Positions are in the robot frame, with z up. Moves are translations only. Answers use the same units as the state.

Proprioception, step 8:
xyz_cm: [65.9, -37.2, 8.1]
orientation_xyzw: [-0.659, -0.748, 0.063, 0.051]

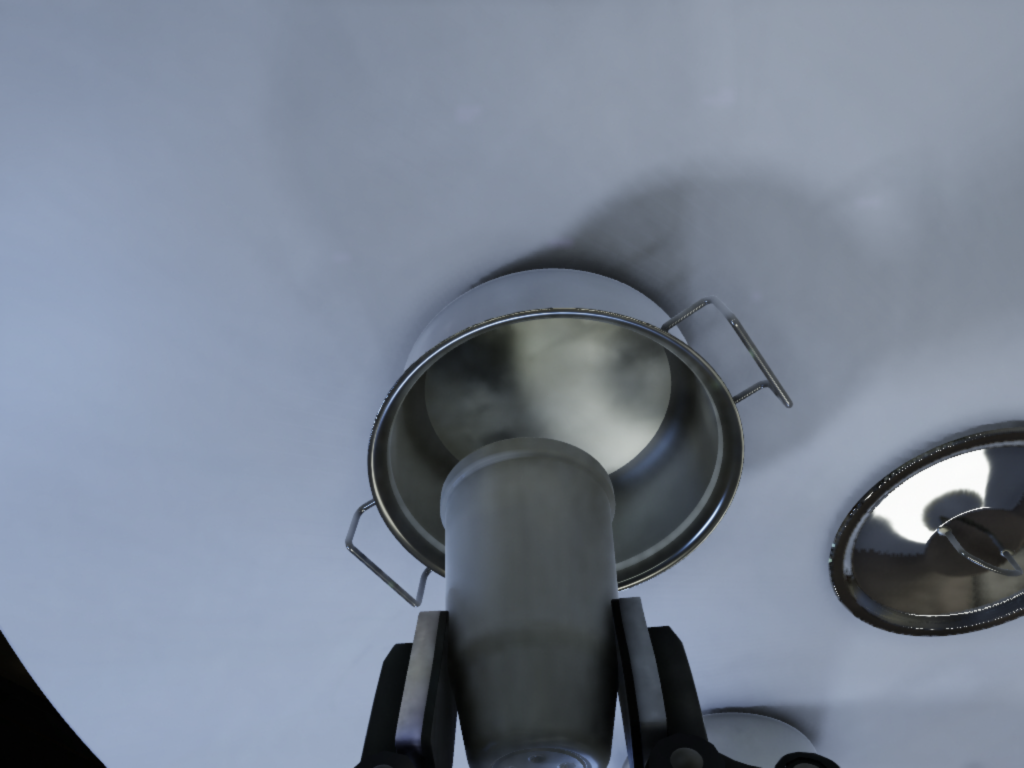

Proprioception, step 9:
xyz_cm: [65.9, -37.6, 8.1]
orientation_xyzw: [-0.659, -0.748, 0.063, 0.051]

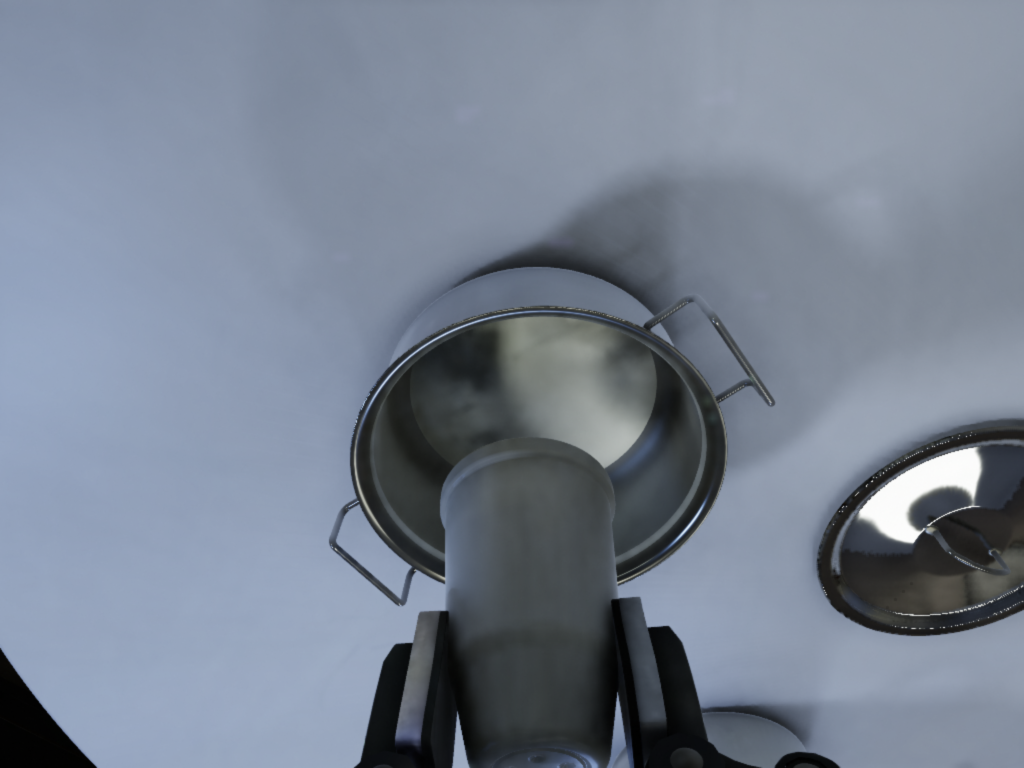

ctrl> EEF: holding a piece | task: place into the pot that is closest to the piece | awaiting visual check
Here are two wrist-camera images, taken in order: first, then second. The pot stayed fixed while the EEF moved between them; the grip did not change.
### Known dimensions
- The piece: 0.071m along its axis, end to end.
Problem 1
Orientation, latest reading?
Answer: [-0.659, -0.748, 0.063, 0.051]
